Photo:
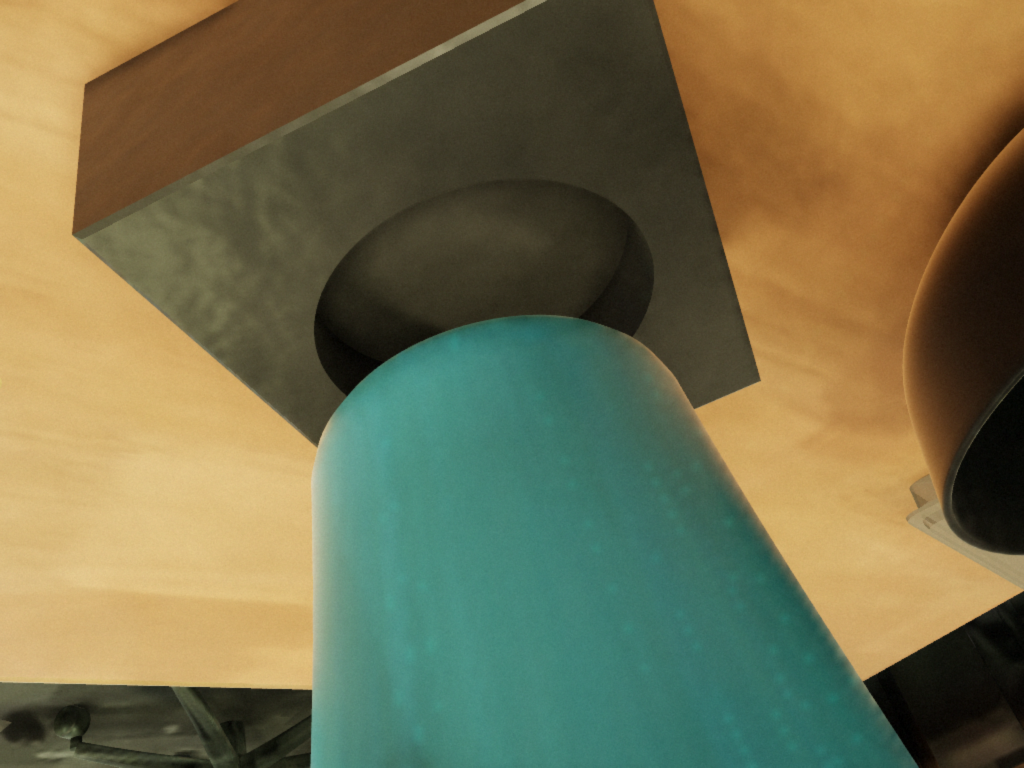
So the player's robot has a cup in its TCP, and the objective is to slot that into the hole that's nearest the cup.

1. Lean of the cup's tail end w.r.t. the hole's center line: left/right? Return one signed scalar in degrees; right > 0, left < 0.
0
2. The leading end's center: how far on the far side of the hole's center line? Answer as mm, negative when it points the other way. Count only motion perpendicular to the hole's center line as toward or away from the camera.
-4.1
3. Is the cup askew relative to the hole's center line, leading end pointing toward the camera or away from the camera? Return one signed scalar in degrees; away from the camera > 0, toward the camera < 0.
0
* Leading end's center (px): (493, 423)
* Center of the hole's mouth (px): (489, 319)
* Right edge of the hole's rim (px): (654, 270)
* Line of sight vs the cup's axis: 55°
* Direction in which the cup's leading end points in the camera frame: [-0.23, -0.76, 0.60]
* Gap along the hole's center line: 25.9 mm
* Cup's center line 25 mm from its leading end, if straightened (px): (531, 556)
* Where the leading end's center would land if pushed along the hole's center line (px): (461, 312)
